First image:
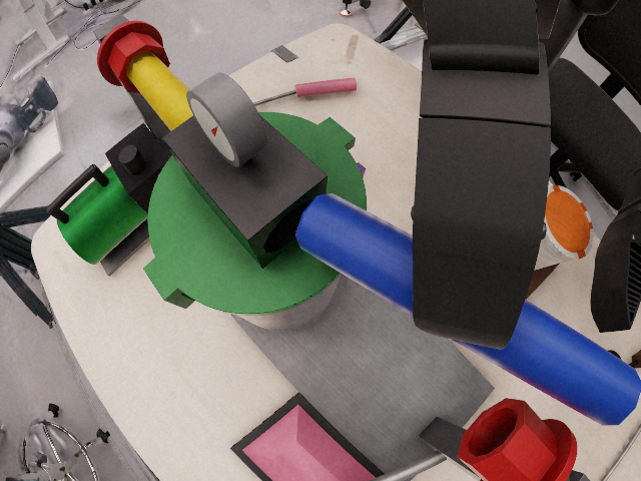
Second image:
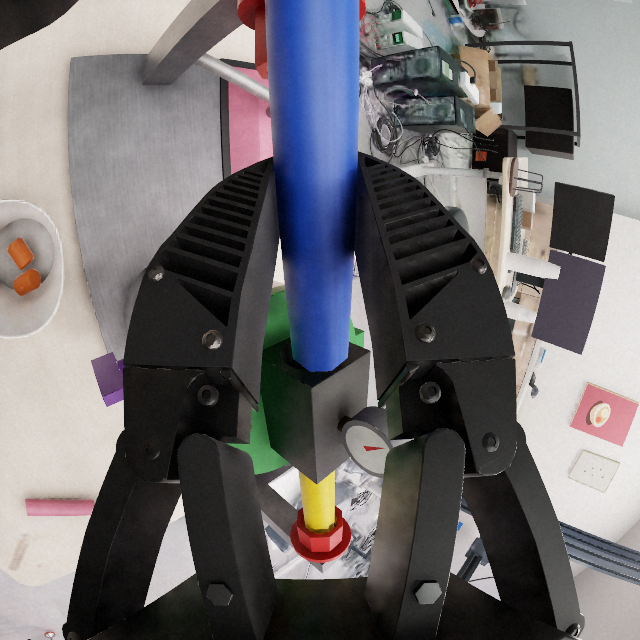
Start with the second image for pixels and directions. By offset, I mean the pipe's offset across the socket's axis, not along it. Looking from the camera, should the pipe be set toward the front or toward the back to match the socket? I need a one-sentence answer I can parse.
It should be set toward the back.

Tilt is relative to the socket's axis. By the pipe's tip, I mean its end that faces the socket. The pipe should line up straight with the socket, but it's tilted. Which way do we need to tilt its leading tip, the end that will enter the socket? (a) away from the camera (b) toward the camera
b

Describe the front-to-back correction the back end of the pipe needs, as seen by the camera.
Leaning away from the camera

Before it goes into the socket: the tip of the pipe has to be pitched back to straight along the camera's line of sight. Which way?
Toward the lens

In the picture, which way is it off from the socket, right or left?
right

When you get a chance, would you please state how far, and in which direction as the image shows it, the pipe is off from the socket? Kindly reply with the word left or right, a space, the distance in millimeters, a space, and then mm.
right 3.4 mm

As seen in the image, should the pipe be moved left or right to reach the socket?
Left
